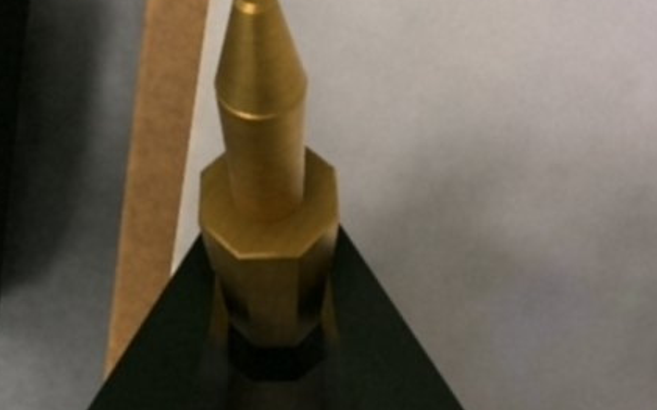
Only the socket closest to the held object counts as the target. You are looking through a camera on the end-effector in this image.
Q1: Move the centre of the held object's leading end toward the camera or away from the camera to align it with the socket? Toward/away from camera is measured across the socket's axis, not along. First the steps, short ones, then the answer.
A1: Leading end at [275, 301], socket at [274, 340]
Gap along the axis ≈ 4.0 mm
Pushed straight in, it lands at [275, 323]
Its miss has a component of 16.5 px away from the camera
Scale that way ≈ 5.64 px/mm
Offset = 16.5 / 5.64 = 2.9 mm
=> toward
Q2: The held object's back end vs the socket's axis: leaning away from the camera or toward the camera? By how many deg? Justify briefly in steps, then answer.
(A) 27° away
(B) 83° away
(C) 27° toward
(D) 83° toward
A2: If it were straight, the held object would be seen about 46° from end-on
It's seen about 19° from end-on
Its back end leans 46 - 19 = 27° toward the camera, so its leading end points away from the camera
=> C
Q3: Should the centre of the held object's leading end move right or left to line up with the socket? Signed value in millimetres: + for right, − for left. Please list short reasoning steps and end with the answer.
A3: Leading end at [275, 301], socket at [274, 340]
Gap along the axis ≈ 4.0 mm
Pushed straight in, it lands at [275, 323]
Its miss has a component of 1.9 px right
Scale that way ≈ 7.62 px/mm
Offset = 1.9 / 7.62 = 0.2 mm
=> -0.2
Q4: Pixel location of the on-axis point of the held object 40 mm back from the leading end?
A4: [262, 103]
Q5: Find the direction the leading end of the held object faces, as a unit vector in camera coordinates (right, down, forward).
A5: [0.04, 0.45, 0.89]
